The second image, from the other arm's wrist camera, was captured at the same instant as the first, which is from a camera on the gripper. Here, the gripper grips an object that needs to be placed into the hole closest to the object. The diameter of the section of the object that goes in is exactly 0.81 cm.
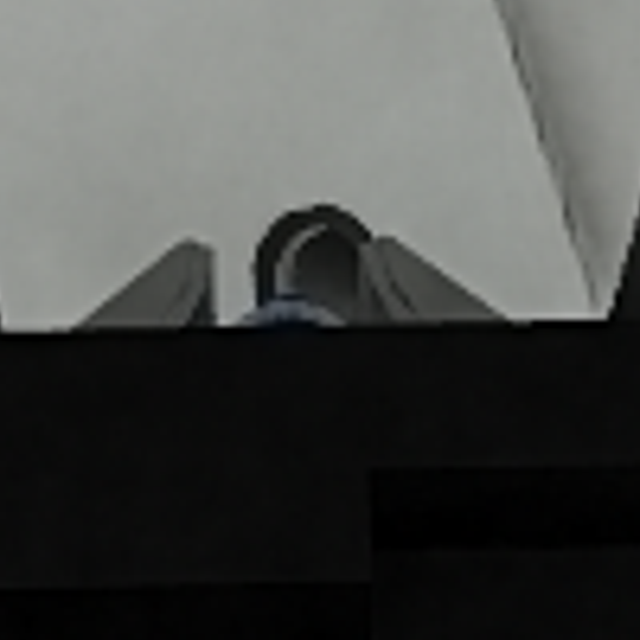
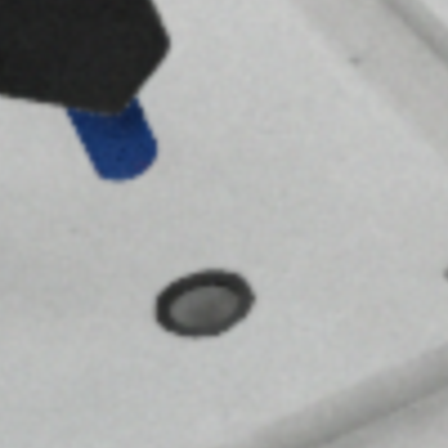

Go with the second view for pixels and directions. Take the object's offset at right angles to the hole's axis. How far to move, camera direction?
1.3 mm away from the camera.

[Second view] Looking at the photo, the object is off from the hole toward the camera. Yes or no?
Yes

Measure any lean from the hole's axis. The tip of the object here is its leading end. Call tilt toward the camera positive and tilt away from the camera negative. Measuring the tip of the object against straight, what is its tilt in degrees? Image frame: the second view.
-10°

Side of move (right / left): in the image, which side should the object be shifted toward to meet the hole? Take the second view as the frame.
Right
